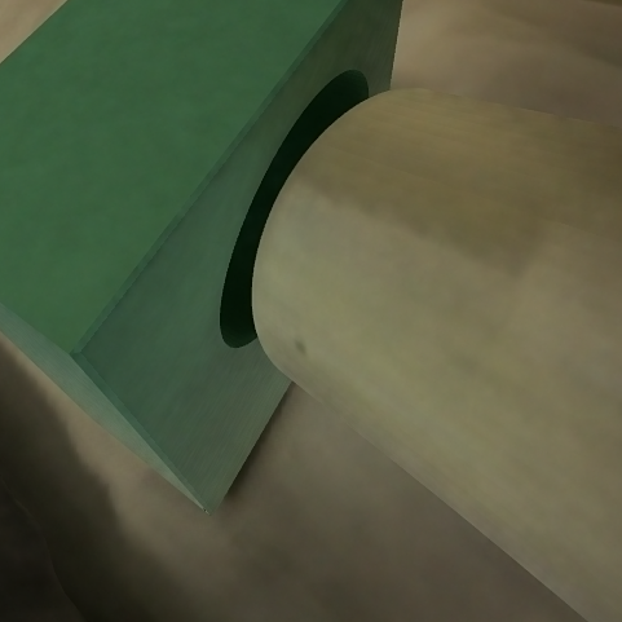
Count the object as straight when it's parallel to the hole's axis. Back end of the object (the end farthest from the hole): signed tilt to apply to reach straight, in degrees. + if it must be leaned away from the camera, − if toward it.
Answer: 24.3°
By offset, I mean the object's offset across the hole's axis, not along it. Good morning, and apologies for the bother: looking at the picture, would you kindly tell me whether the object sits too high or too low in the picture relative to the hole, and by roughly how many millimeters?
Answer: Too high, by 1 mm
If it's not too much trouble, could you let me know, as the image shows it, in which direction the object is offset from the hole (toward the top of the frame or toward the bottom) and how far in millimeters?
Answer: Toward the top of the frame, 1 mm
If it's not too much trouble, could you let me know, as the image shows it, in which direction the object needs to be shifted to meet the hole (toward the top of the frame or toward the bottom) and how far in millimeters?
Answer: Toward the bottom of the frame, 1 mm
